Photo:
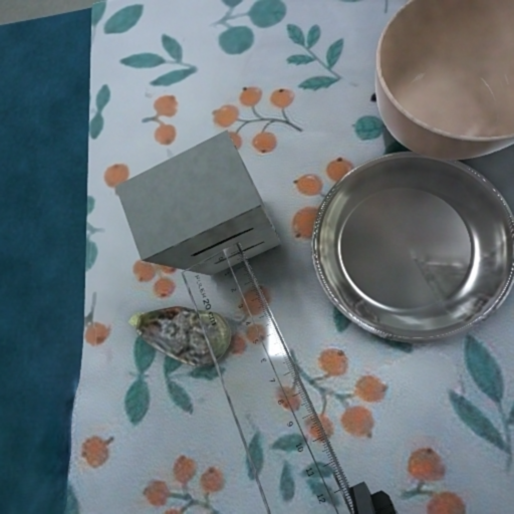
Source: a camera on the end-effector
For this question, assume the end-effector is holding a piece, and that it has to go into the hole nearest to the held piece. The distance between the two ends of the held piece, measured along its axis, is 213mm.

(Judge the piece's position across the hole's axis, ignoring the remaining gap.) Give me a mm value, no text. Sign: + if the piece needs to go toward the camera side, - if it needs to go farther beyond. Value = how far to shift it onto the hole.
-5.0
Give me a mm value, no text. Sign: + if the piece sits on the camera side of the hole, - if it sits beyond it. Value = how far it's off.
5.0
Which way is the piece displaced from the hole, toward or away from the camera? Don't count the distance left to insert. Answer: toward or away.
toward
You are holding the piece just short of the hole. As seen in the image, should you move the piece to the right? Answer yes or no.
Yes
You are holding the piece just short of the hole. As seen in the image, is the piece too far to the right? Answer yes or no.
No
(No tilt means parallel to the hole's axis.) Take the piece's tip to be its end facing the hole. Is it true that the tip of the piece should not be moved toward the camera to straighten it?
No
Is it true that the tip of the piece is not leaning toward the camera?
Yes
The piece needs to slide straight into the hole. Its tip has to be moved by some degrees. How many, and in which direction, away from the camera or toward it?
11.8 degrees, toward the camera.
